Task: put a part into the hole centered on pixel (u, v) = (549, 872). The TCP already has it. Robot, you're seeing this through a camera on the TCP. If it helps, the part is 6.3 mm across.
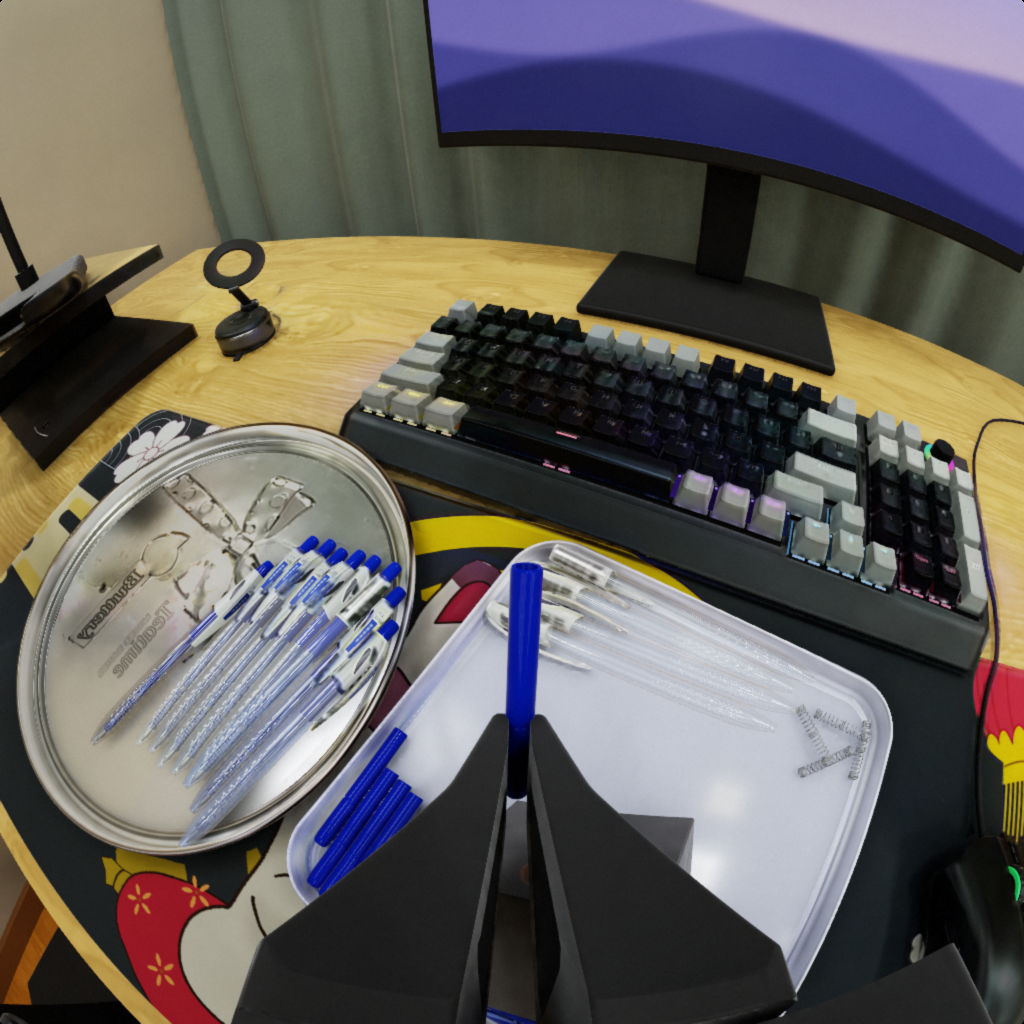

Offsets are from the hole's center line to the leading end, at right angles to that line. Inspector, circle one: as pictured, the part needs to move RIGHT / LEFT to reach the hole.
Right

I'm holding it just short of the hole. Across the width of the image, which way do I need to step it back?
To the right.

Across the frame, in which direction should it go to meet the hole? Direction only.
right

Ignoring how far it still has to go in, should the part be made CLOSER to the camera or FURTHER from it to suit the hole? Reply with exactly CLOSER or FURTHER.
CLOSER

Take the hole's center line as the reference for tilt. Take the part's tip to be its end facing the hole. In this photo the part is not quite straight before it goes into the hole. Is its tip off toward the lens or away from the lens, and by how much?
Away from the lens, 18°

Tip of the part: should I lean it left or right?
Right.
